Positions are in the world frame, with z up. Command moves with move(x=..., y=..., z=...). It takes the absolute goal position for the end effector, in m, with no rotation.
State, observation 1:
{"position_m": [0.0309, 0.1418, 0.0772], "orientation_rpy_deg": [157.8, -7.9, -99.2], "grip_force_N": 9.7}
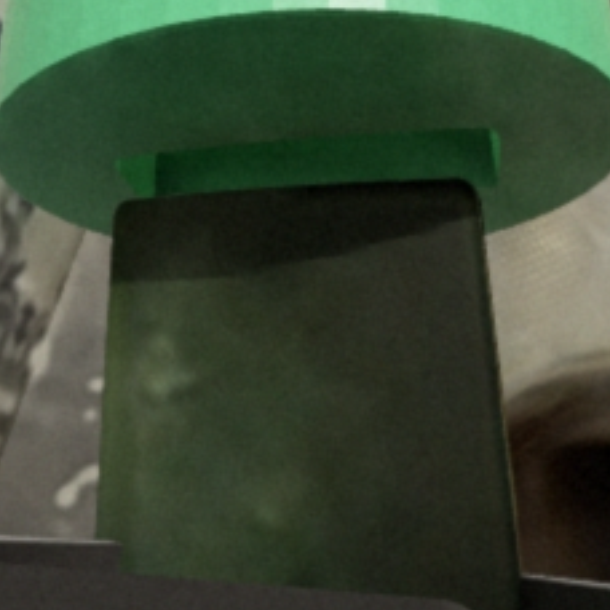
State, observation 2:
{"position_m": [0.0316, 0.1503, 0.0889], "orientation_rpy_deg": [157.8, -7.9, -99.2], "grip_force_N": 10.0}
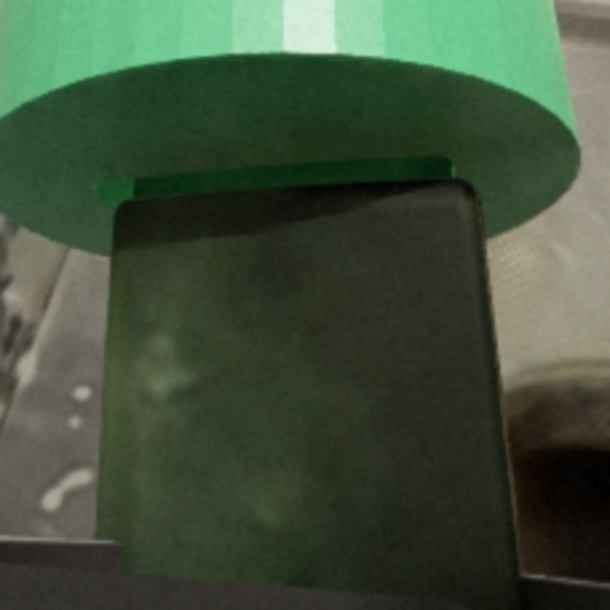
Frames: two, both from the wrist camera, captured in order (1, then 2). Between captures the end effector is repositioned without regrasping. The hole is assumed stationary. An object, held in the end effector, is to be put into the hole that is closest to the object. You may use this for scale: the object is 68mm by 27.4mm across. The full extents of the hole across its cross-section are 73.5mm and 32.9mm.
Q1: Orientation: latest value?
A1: [157.8, -7.9, -99.2]

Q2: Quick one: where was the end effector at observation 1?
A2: [0.0309, 0.1418, 0.0772]
